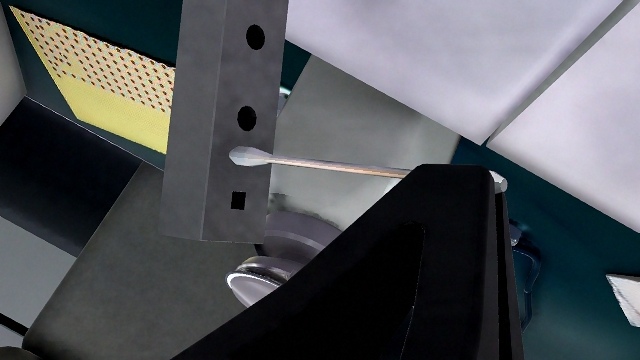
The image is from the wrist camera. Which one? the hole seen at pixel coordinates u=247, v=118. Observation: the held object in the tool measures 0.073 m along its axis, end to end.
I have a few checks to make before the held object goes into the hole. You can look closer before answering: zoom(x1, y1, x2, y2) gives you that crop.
zoom(130, 80, 320, 270)
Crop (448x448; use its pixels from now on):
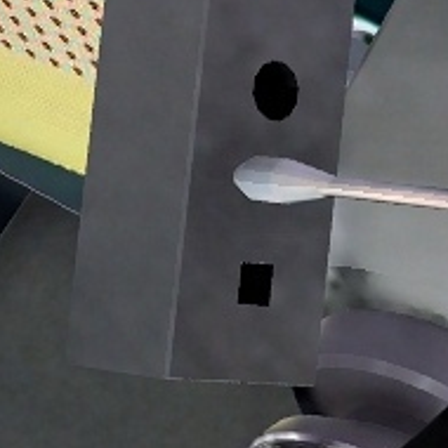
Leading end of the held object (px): (242, 176)
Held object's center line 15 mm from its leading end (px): (341, 187)
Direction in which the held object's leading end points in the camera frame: [-0.71, -0.09, 0.70]
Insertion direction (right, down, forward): [-0.74, -0.04, 0.68]
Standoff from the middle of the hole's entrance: 2 mm
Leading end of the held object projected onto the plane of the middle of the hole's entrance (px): (231, 175)

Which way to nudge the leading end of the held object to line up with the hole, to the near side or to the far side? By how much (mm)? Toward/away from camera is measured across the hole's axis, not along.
6 mm to the far side

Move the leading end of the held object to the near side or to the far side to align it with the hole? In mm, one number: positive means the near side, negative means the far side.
-6

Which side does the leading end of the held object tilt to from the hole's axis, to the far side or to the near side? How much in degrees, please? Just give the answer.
2 degrees to the far side

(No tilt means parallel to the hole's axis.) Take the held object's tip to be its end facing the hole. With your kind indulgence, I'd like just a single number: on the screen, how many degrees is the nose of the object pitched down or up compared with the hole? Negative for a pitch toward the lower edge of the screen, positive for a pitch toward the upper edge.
+3°

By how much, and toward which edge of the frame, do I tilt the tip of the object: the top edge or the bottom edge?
3° toward the bottom edge

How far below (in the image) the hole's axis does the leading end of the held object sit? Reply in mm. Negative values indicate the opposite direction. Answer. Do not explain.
9

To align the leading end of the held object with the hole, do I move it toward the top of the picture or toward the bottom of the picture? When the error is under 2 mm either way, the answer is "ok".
Up
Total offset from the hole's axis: 11 mm
